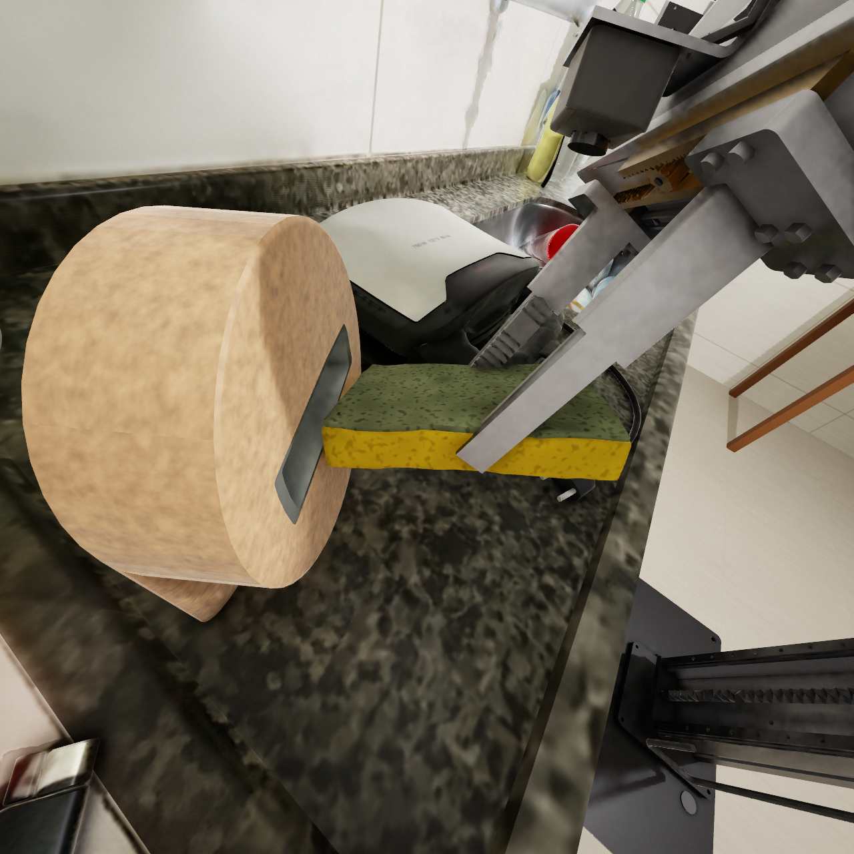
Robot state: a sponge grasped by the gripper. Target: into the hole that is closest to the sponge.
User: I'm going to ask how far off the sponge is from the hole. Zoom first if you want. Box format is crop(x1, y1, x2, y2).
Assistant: crop(260, 150, 690, 580)
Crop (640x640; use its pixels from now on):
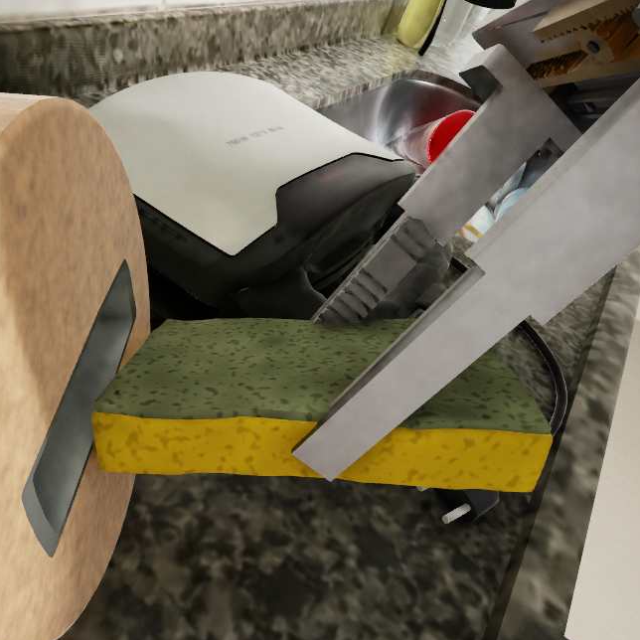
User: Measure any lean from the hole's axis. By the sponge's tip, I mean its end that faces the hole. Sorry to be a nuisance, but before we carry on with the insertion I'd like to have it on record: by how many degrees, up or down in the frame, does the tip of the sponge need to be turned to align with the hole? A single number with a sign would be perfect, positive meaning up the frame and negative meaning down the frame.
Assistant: +3°
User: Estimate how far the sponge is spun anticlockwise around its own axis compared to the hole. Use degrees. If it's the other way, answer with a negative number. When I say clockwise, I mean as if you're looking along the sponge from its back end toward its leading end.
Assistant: -21
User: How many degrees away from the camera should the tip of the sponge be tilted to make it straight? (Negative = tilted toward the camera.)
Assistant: -3°
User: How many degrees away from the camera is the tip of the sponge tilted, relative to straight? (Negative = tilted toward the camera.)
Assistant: 3°
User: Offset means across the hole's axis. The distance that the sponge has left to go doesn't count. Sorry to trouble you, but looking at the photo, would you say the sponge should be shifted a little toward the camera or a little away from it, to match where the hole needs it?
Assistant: toward
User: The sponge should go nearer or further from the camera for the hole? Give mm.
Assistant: Nearer, 25.5 mm.
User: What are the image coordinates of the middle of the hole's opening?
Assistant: (94, 384)
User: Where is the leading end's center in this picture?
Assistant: (134, 379)
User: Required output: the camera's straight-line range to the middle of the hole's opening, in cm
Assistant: 13.7 cm
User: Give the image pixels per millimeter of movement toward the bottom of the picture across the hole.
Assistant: 3.8
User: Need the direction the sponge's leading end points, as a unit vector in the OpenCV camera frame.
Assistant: [-1.00, -0.04, 0.08]
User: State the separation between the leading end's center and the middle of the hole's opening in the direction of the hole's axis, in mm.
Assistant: 3.9
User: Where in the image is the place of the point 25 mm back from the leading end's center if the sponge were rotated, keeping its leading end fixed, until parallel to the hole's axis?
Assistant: (214, 386)
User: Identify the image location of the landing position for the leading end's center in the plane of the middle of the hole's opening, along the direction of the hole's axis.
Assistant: (122, 378)
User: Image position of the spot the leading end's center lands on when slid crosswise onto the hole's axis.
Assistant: (108, 385)
